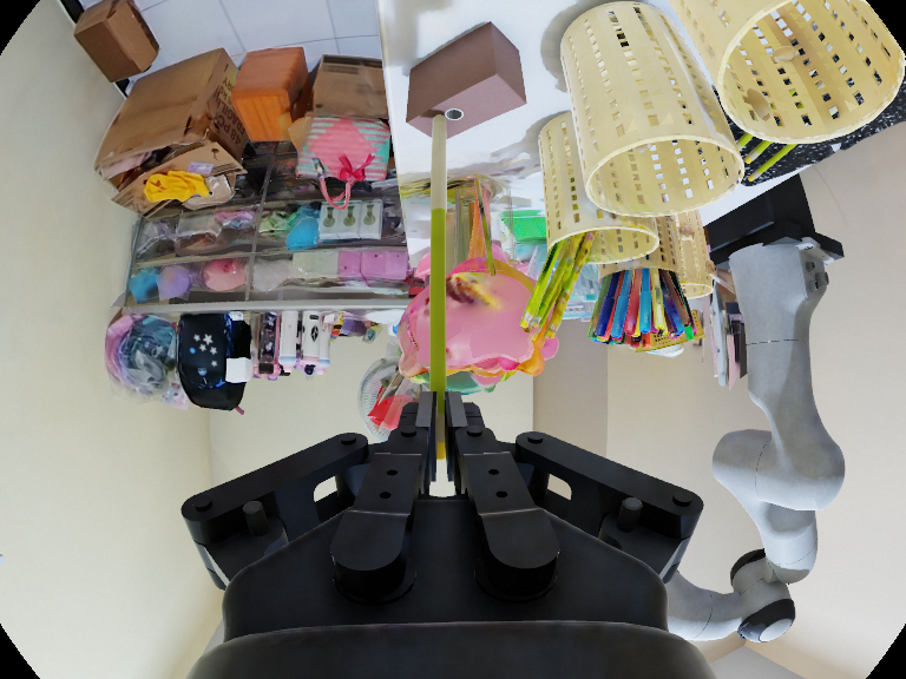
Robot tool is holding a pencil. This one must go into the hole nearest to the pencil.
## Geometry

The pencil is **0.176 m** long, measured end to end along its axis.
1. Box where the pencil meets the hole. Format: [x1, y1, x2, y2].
[390, 60, 510, 180]
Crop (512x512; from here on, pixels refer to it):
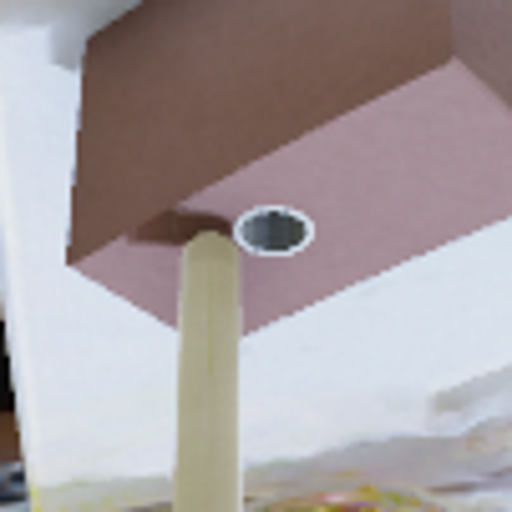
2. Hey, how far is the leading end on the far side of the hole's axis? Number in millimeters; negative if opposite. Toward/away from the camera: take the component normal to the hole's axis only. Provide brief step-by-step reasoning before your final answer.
Leading end at (211, 245), hole at (274, 231)
Gap along the axis ≈ 2.8 mm
Pushed straight in, it lands at (211, 229)
Its miss has a component of 1.8 px nearer to the camera
Scale that way ≈ 4.64 px/mm
Offset = 1.8 / 4.64 = 0.4 mm
Answer: -0.4
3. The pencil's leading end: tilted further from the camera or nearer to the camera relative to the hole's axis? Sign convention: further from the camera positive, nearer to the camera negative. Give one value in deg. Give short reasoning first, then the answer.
If it were straight, the pencil would be seen about 50° from end-on
It's seen about 46° from end-on
Its tail end leans 50 - 46 = 4° nearer to the camera, so its leading end points further from the camera
Answer: 4
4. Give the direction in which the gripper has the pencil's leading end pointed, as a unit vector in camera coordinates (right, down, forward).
[-0.01, -0.99, 0.17]
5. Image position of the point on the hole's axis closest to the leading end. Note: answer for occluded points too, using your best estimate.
(274, 247)
